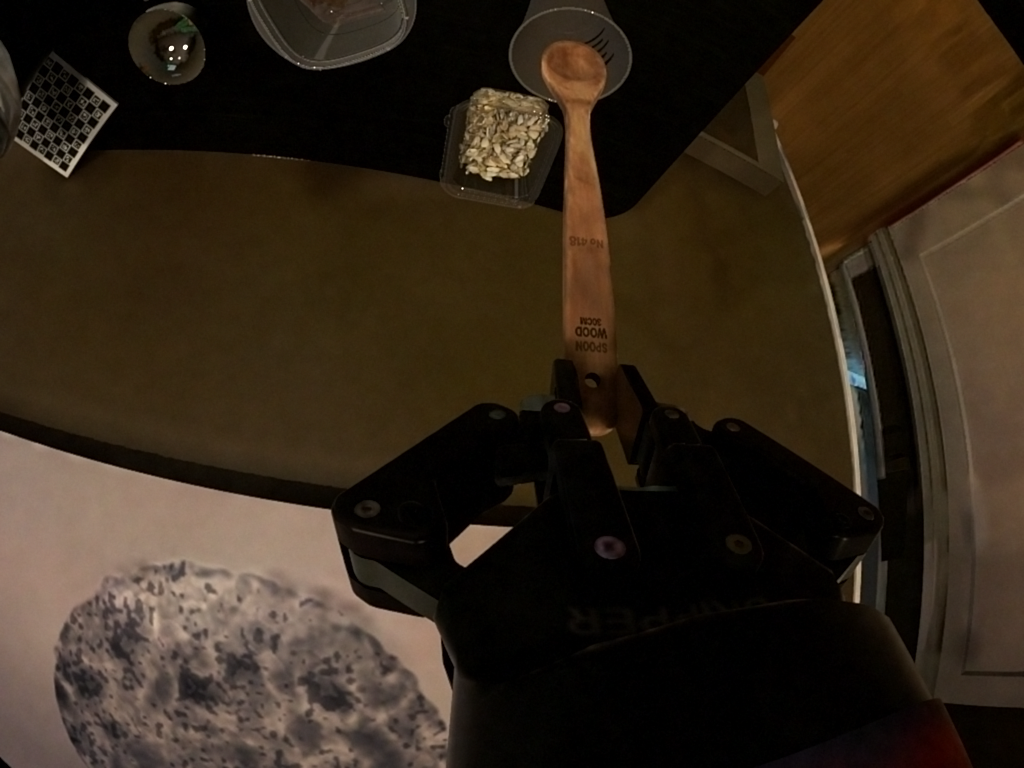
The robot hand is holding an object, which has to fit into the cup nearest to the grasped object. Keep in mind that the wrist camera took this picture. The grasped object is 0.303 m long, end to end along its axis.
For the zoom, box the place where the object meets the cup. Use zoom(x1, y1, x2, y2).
zoom(400, 0, 650, 250)
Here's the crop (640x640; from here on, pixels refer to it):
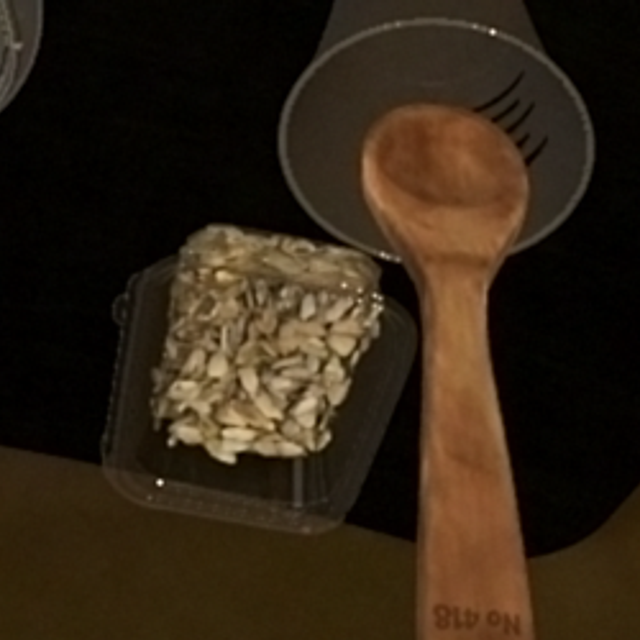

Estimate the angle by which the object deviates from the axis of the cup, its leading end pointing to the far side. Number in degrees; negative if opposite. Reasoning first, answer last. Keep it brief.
If it were straight, the object would be seen about 28° from end-on
It's seen about 25° from end-on
Its back end leans 28 - 25 = 3° to the near side, so its leading end points to the far side
Final answer: 3

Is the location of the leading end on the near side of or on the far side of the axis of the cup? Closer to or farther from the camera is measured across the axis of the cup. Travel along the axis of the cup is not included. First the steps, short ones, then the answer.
Leading end at (439, 112), cup at (436, 151)
Gap along the axis ≈ 1.7 mm
Pushed straight in, it lands at (438, 110)
Its miss has a component of 41.7 px to the near side
Scale that way ≈ 2.59 px/mm
Offset = 41.7 / 2.59 = 16.1 mm
Final answer: Near side

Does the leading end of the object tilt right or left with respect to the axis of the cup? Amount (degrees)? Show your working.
Leading end at (439, 112)
50 mm back along its center line: (445, 183)
If it were straight, that would be at (443, 192)
The difference has a component of 2.6 px right
At about 3.67 px/mm, that's 2.6 / 3.67 = 0.7 mm
Its back end leans asin(0.7 / 50) = 1° that way, so its leading end points left
Final answer: Left, 1°
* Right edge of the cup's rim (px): (587, 153)
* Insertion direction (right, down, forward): [0.06, -0.95, 0.31]
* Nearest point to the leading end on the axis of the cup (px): (437, 154)
